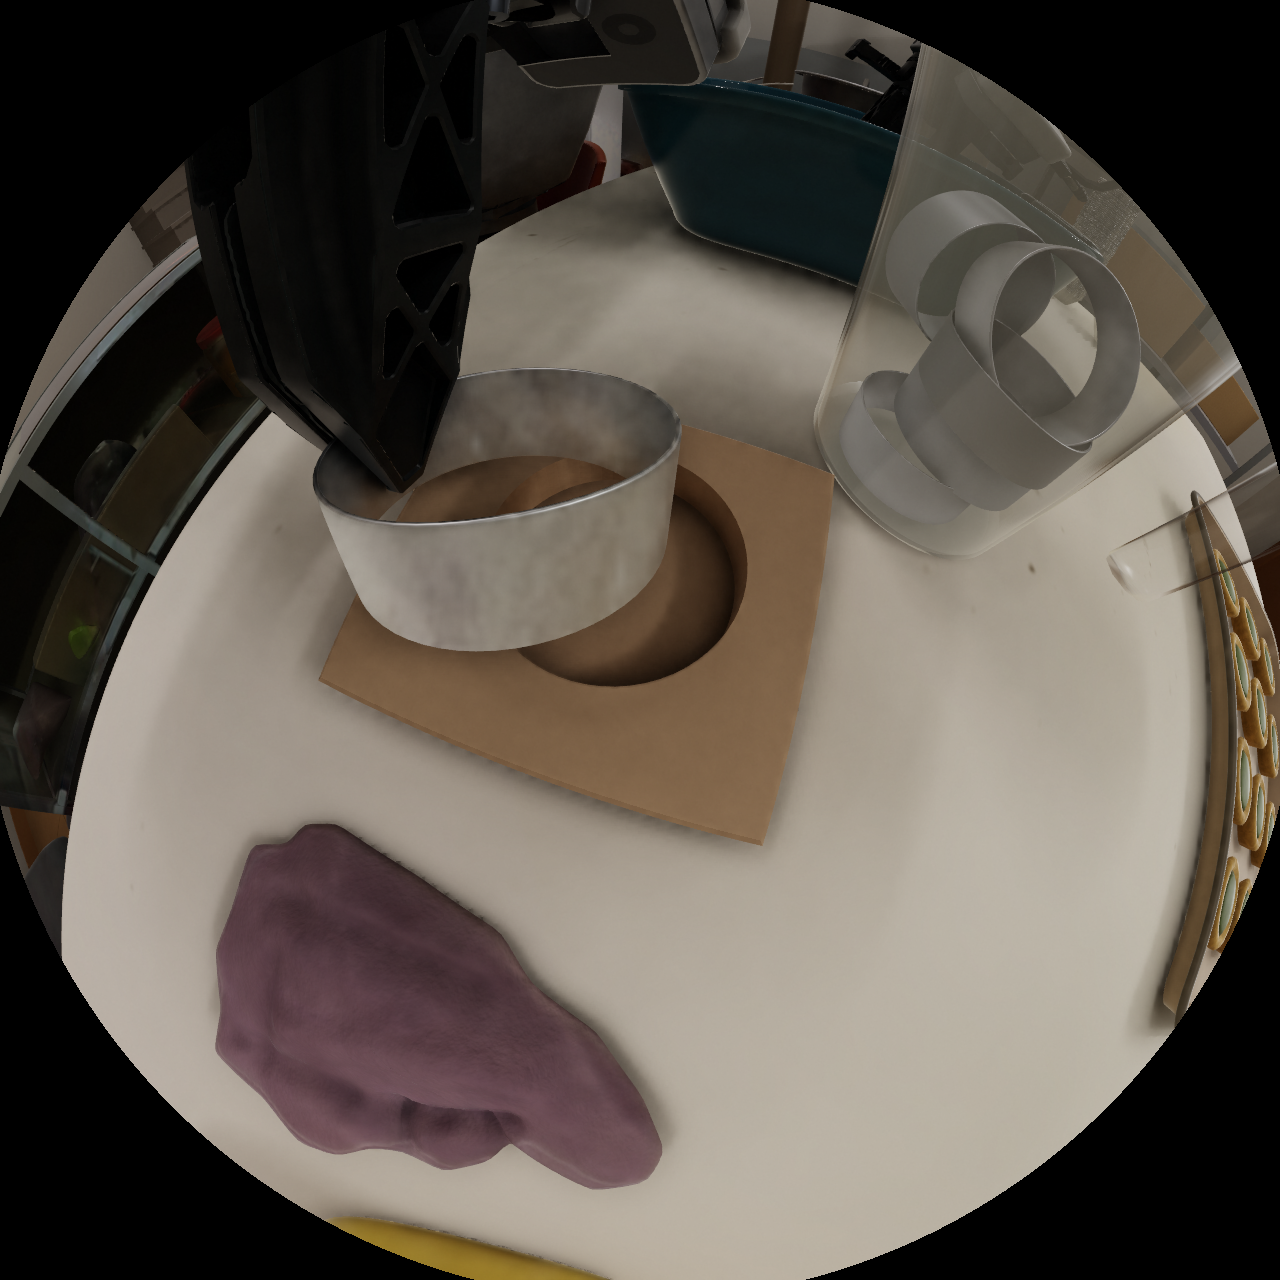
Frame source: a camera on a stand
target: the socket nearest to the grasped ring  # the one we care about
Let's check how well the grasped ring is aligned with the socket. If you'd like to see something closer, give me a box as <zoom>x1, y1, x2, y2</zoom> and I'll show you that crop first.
<zoom>250, 260, 860, 870</zoom>
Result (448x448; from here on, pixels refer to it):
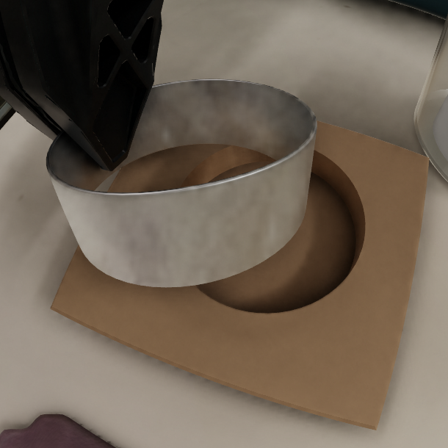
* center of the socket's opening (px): (266, 214)
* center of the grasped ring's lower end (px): (188, 195)
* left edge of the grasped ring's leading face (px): (79, 213)
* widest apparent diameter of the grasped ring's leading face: 232 px
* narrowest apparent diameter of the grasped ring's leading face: 140 px
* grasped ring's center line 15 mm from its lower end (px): (179, 128)
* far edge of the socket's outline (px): (248, 141)
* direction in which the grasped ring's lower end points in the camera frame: [-0.07, 0.64, 0.76]
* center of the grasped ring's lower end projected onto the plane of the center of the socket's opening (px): (203, 233)
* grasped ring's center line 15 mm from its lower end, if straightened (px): (170, 148)

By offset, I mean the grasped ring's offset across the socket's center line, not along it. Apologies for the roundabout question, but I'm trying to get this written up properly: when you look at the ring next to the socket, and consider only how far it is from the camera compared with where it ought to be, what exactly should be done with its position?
Move it farther from the camera

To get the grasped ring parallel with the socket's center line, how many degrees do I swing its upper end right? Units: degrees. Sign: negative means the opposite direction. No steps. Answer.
-6.7

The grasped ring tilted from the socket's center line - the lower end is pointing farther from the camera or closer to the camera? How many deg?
closer, 21.2 deg

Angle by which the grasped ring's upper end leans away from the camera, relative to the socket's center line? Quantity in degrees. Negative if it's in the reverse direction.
21.2

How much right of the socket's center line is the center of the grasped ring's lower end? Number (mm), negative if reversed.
-16

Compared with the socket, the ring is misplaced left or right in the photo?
Left
